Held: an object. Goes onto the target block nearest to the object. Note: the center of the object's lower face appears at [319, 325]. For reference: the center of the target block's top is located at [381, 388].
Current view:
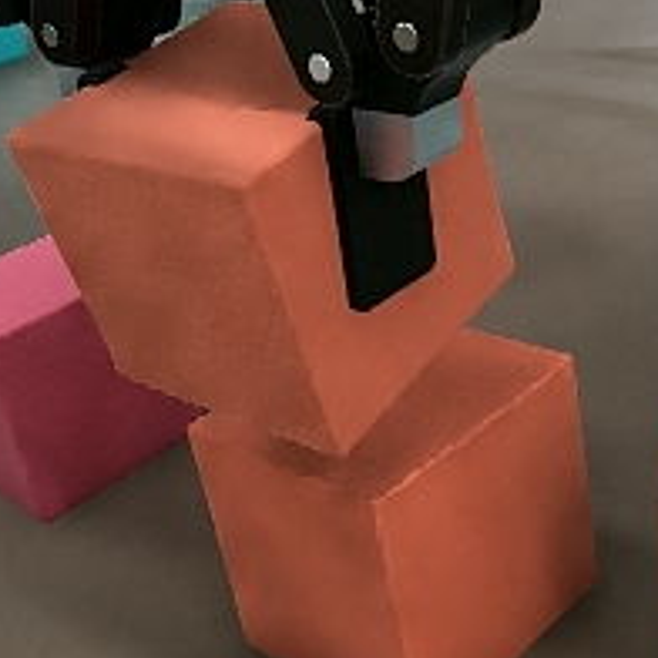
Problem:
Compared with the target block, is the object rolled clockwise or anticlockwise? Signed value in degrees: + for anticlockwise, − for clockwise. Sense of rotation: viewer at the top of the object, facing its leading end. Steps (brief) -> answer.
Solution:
Across its leading end, its midline runs from [220, 419] to [403, 245]
Matched to the target block, that would run from [209, 414] to [414, 248]
So it's rolled about 6° anticlockwise
Answer: 6
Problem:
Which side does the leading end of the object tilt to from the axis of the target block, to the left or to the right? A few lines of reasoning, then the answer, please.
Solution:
Leading end at [319, 325]
50 mm back along its center line: [248, 114]
If it were straight, that would be at [268, 94]
The difference has a component of 22.5 px to the left
At about 5.38 px/mm, that's 22.5 / 5.38 = 4.2 mm
Its top leans asin(4.2 / 50) = 5° that way, so its leading end points to the right
Answer: Right
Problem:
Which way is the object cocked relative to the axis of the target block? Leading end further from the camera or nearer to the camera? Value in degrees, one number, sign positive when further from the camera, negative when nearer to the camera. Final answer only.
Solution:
10
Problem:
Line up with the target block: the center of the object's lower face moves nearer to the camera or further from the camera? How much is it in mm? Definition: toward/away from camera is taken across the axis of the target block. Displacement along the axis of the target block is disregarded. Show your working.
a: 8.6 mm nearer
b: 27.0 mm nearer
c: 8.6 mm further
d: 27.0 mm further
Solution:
Leading end at [319, 325], target block at [381, 388]
Gap along the axis ≈ 22.3 mm
Pushed straight on, it lands at [339, 418]
Its miss has a component of 19.5 px nearer to the camera
Scale that way ≈ 2.27 px/mm
Offset = 19.5 / 2.27 = 8.6 mm
Answer: c
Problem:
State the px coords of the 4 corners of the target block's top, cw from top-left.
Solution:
[184, 423], [388, 302], [575, 354], [371, 506]
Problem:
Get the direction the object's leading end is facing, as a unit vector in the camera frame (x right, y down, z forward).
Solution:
[0.19, 0.84, 0.51]
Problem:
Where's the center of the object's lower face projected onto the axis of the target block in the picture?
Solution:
[363, 298]
